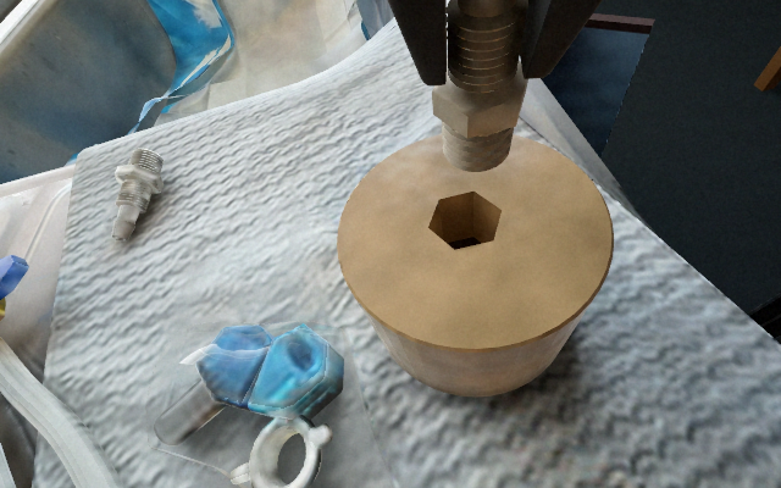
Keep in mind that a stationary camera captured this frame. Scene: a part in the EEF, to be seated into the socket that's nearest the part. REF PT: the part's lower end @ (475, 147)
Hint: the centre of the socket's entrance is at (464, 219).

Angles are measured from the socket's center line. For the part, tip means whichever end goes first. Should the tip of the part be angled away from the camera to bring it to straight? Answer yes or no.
no

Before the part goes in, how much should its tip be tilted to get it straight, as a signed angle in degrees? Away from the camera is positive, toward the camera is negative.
-6°

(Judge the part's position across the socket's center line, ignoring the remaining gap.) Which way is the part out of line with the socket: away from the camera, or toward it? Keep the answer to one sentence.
It is out of line away from the camera.

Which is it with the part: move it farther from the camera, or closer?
Move it closer to the camera, 5.5 mm.

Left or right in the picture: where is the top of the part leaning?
Right

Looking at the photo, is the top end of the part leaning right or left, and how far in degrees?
Right, 2°

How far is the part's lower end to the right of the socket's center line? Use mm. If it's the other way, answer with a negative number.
2.4

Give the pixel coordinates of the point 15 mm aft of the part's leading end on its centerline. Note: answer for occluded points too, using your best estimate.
(480, 87)

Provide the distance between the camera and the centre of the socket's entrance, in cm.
8.8 cm

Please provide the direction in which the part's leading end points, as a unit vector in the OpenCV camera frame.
[0.15, 0.45, 0.88]

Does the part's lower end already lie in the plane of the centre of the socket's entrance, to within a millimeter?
No

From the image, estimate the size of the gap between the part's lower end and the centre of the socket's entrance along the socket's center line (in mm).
16.9

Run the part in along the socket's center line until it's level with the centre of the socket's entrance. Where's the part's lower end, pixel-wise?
(475, 200)
